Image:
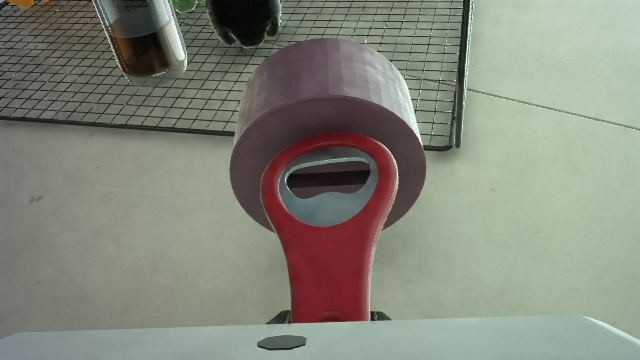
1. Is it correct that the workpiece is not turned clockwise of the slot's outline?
Yes
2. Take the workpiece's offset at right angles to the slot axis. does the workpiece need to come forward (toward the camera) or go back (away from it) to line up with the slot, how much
back, 21.6 mm
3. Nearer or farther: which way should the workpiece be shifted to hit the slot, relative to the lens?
Farther
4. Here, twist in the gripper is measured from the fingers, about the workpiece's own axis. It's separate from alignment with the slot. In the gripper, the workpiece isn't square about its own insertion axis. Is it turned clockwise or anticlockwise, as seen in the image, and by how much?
anticlockwise, 6.0°
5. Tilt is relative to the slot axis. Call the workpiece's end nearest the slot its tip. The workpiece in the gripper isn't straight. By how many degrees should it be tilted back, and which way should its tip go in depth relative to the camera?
1.5°, tip away from the camera
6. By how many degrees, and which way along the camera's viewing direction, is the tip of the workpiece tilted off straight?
1.5° toward the camera
